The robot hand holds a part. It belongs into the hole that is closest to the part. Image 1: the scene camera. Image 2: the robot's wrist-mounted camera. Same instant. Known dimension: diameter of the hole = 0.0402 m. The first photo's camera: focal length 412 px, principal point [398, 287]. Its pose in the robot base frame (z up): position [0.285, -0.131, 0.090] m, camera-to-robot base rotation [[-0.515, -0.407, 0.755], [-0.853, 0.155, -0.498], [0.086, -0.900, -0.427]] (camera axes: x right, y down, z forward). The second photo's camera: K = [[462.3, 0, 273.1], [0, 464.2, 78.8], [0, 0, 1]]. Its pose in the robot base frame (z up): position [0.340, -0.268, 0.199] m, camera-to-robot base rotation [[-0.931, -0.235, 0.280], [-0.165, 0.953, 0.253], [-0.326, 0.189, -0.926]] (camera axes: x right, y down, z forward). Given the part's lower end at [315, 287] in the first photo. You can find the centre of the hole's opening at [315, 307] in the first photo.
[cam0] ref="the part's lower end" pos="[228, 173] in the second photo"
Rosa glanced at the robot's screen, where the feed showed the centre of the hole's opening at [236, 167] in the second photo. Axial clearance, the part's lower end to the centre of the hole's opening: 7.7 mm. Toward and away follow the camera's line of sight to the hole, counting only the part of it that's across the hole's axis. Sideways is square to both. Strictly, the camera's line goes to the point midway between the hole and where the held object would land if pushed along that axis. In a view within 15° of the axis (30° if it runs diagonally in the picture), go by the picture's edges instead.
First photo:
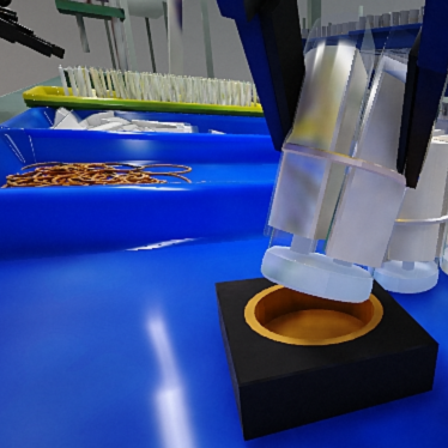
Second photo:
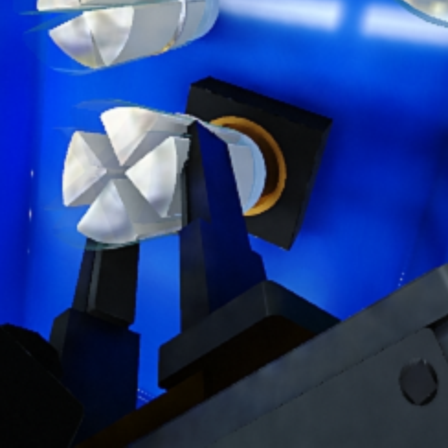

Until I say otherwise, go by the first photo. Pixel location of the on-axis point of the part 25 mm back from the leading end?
[334, 214]
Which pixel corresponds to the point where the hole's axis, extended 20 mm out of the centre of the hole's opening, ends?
[315, 253]
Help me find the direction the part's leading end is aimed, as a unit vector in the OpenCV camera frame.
[-0.28, 0.96, 0.10]
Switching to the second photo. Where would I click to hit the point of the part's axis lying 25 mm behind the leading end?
[195, 173]
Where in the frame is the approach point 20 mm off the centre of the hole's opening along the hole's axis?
[216, 185]
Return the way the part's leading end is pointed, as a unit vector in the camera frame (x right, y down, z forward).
[0.41, 0.19, 0.89]
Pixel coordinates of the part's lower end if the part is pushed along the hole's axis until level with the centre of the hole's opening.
[235, 166]
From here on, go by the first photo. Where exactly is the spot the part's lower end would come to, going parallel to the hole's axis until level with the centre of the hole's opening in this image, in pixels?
[315, 307]
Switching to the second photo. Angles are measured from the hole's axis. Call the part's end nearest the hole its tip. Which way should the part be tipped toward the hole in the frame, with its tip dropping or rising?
rising
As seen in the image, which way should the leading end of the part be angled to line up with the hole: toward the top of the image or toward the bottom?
top
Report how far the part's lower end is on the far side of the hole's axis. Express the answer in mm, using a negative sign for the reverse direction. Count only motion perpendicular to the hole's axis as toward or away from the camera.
+0.3
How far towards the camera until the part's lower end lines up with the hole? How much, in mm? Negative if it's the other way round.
+0.3
